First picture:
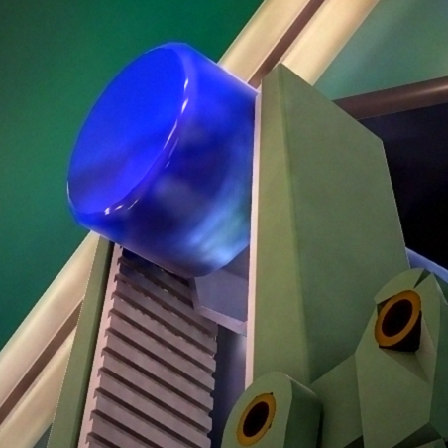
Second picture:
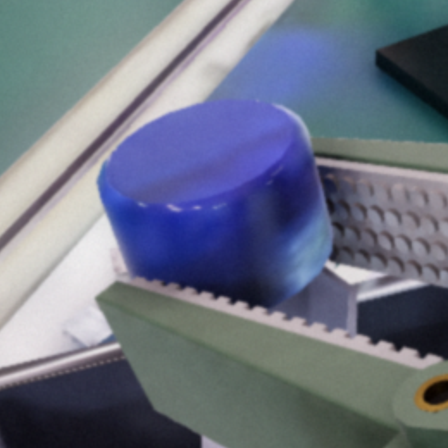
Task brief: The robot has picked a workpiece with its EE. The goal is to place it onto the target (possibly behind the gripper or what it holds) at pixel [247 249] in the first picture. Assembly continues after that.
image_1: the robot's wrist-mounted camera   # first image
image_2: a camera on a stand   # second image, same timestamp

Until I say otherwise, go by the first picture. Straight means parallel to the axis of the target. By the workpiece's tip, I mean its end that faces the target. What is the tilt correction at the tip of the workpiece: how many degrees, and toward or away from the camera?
13° away from the camera
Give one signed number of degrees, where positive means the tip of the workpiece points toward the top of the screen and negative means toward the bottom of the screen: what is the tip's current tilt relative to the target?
-3
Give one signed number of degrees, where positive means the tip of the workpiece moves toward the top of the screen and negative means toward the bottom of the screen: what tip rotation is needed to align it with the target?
3
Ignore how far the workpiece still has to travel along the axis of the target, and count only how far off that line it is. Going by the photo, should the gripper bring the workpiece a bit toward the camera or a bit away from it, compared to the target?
A bit toward the camera, 8.1 mm.
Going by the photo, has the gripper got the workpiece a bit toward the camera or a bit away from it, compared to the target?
A bit away from the camera, 8.1 mm.
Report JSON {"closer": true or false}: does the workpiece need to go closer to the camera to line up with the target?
{"closer": true}
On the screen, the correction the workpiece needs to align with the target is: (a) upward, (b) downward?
(b) downward
